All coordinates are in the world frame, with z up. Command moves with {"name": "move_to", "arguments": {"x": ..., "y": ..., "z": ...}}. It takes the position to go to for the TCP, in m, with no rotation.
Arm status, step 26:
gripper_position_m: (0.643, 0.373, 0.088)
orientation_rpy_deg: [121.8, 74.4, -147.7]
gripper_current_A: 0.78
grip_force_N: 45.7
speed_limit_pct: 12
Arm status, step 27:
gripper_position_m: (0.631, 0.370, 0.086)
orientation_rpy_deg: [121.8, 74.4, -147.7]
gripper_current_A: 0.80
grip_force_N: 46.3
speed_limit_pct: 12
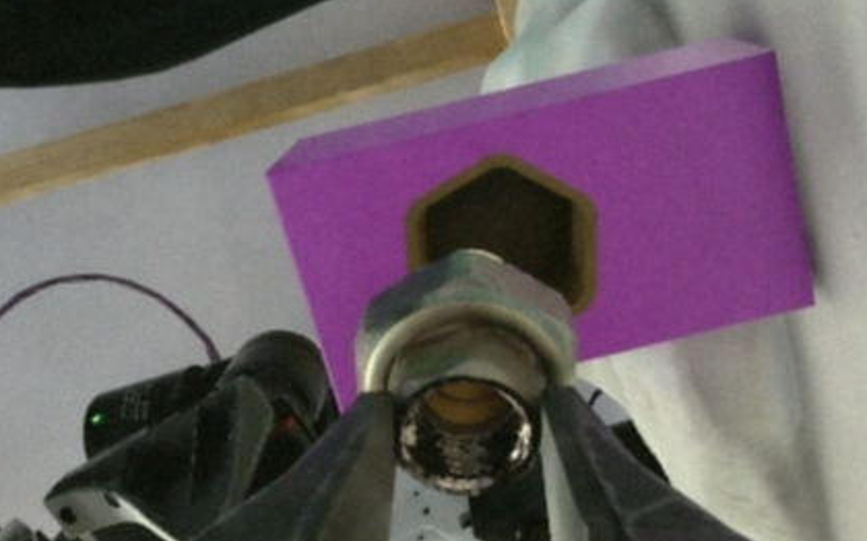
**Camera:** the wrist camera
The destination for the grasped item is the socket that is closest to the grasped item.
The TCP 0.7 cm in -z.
{"name": "move_to", "arguments": {"x": 0.631, "y": 0.370, "z": 0.079}}

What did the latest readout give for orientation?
[121.8, 74.4, -147.7]
